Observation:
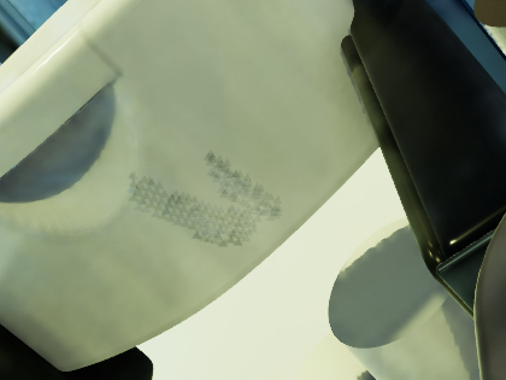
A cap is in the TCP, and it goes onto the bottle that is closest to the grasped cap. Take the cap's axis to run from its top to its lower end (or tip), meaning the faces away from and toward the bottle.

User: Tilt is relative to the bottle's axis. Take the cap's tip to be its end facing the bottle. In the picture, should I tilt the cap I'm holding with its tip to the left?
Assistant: Yes

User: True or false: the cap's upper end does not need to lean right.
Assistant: false

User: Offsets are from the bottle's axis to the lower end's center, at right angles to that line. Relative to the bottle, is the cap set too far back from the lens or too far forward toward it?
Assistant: Too far forward toward the lens, 3 mm.

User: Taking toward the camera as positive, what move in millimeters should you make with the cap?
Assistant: -3 mm

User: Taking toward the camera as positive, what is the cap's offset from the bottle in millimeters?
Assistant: 3 mm

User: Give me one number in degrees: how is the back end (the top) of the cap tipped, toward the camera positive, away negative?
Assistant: +4°

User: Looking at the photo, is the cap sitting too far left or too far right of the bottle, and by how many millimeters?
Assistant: Too far left, 8 mm
